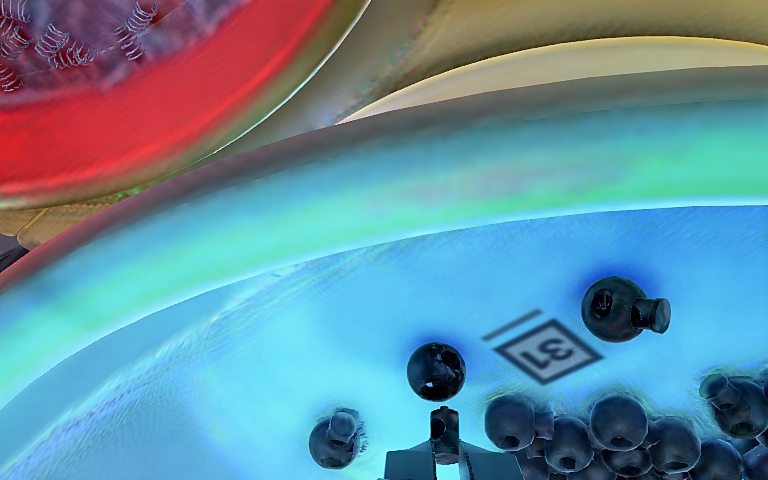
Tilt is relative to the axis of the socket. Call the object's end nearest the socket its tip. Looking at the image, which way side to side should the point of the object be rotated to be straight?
Right

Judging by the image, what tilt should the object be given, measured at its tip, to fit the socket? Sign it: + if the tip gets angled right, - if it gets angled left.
2°

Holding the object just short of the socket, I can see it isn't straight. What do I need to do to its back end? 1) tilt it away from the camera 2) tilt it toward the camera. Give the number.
2

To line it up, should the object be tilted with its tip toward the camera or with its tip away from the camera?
Tilt it 9° with its tip away from the camera.

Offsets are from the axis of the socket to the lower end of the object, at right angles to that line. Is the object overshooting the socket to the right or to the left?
right

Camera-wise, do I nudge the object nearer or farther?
farther
